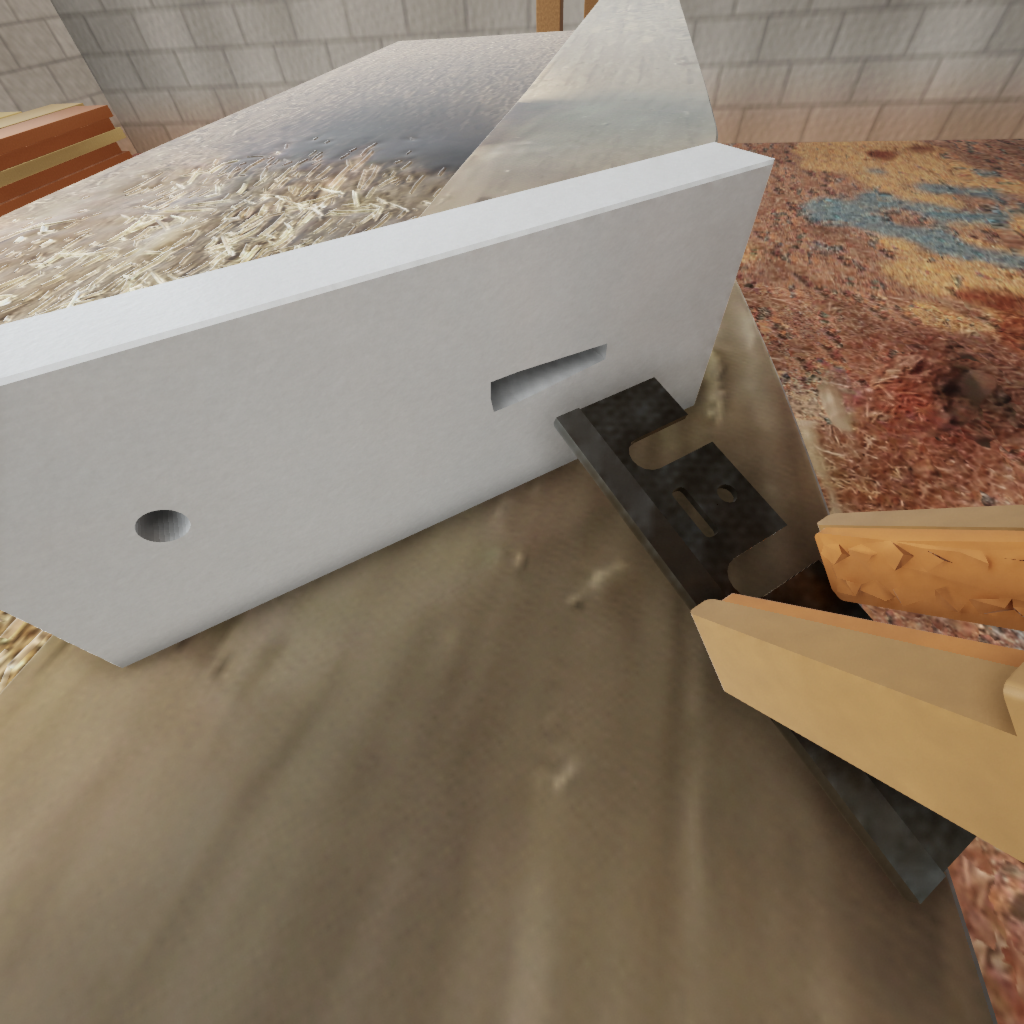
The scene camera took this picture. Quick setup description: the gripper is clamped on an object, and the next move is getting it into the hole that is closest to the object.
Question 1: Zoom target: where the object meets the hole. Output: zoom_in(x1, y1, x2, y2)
zoom_in(340, 240, 870, 770)
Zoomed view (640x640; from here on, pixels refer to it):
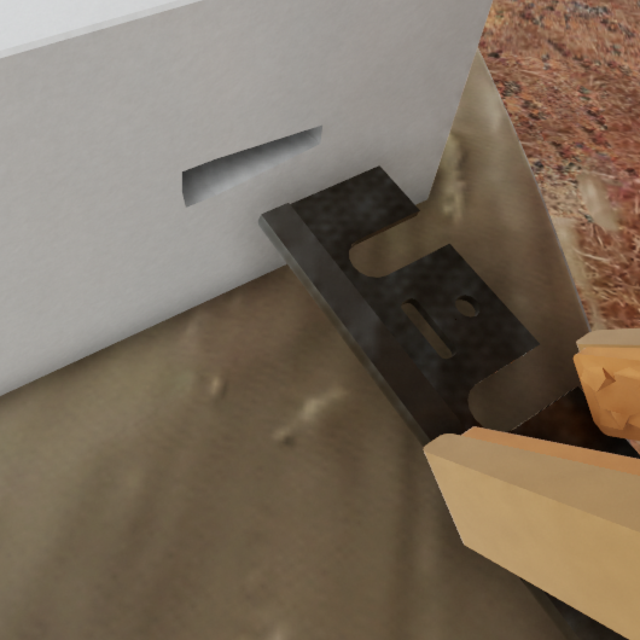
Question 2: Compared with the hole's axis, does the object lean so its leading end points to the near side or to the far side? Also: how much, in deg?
11° to the near side
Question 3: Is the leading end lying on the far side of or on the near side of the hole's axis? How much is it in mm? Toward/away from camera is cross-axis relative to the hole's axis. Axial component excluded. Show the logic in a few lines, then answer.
Leading end at [320, 193], hole at [254, 162]
Gap along the axis ≈ 13.9 mm
Pushed straight in, it lands at [273, 152]
Its miss has a component of 8.4 px to the far side
Scale that way ≈ 3.82 px/mm
Offset = 8.4 / 3.82 = 2.2 mm
Final answer: 2.2 mm to the far side
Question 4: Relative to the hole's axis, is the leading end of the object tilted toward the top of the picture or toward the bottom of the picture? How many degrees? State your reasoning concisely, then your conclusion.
Leading end at [320, 193]
30 mm back along its center line: [437, 336]
If it were straight, that would be at [454, 310]
The difference has a component of 31.4 px toward the bottom of the picture
At about 7.43 px/mm, that's 31.4 / 7.43 = 4.2 mm
Its tail end leans asin(4.2 / 30) = 8° that way, so its leading end points toward the top of the picture
Final answer: 8° up
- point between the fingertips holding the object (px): [536, 431]
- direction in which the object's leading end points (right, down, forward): [-0.50, -0.79, 0.36]
